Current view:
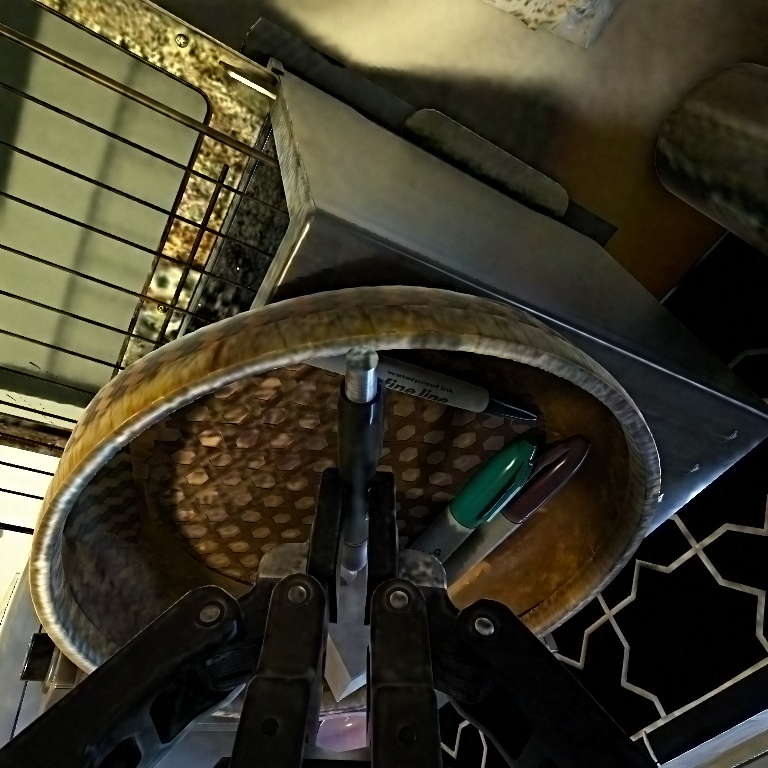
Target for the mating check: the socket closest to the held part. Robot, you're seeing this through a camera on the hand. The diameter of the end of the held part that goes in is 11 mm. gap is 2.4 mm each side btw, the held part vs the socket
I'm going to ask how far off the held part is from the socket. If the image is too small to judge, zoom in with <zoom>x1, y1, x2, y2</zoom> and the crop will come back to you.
<zoom>300, 520, 420, 640</zoom>
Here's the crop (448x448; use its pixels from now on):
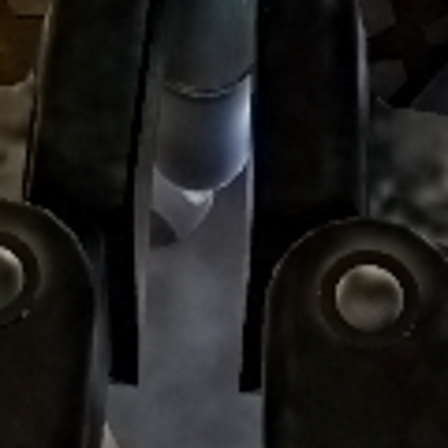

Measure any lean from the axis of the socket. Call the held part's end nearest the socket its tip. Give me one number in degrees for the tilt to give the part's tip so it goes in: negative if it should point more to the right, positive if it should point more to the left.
+5°

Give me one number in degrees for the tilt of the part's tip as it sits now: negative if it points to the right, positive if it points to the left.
-5°

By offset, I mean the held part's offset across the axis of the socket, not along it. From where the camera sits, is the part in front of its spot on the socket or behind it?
in front

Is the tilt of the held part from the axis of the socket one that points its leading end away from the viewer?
yes

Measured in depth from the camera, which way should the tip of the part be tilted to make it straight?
Toward the camera

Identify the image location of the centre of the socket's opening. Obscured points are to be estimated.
(146, 178)

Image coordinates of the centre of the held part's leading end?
(196, 191)

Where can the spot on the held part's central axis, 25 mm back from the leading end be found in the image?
(199, 117)

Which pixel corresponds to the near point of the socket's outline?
(123, 245)

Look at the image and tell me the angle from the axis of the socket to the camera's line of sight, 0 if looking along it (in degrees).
19

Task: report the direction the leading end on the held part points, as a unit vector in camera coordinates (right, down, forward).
[-0.06, 0.57, 0.82]

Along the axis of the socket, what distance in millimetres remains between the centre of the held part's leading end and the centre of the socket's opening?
10 mm

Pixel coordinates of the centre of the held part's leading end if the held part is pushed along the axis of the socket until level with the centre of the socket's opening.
(186, 220)

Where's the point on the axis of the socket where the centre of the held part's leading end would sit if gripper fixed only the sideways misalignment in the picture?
(155, 148)

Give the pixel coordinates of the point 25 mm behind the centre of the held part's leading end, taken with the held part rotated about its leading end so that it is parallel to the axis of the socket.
(225, 111)
